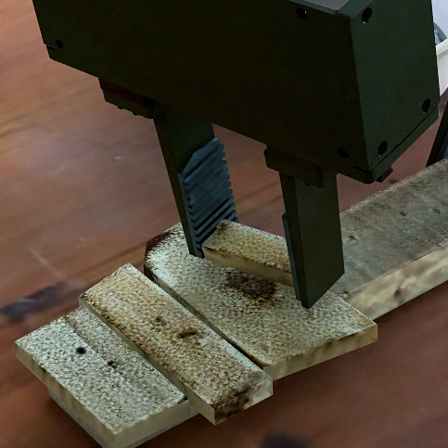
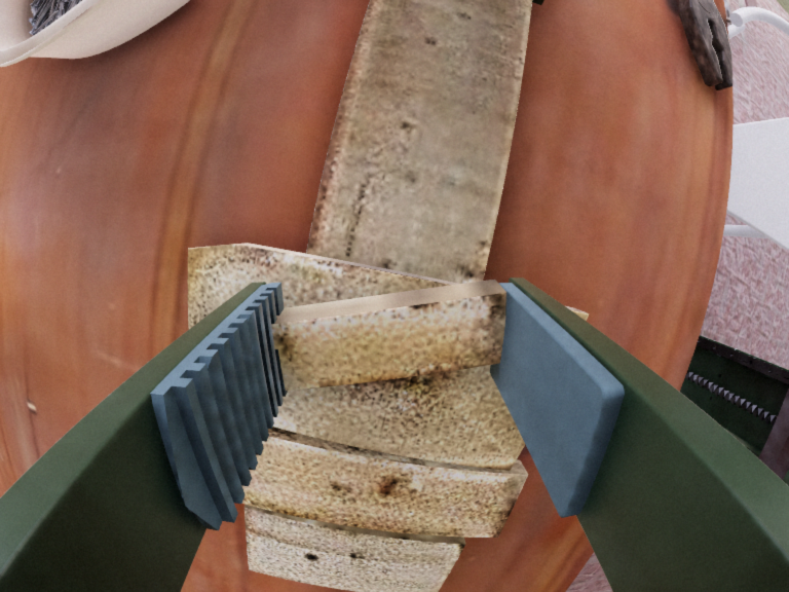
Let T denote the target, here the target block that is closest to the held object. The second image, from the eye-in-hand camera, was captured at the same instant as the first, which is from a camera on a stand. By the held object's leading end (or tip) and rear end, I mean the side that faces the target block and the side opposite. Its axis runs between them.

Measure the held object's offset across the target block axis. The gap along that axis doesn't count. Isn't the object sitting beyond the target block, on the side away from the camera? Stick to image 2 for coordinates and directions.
No
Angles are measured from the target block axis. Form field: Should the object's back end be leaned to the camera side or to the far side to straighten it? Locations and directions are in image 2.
The back end should be leaned 11° to the camera side.
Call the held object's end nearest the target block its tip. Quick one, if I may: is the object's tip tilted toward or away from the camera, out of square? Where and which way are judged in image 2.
Toward
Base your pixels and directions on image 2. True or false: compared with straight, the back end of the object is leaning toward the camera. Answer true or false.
false
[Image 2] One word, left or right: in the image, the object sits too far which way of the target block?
right
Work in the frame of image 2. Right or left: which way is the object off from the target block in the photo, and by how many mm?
Right, 3.3 mm
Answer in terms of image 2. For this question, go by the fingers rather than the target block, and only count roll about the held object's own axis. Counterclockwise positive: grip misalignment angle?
+7°
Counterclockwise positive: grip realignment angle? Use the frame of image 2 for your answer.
-7°
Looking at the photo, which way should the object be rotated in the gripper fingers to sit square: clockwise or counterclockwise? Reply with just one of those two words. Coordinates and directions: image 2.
clockwise
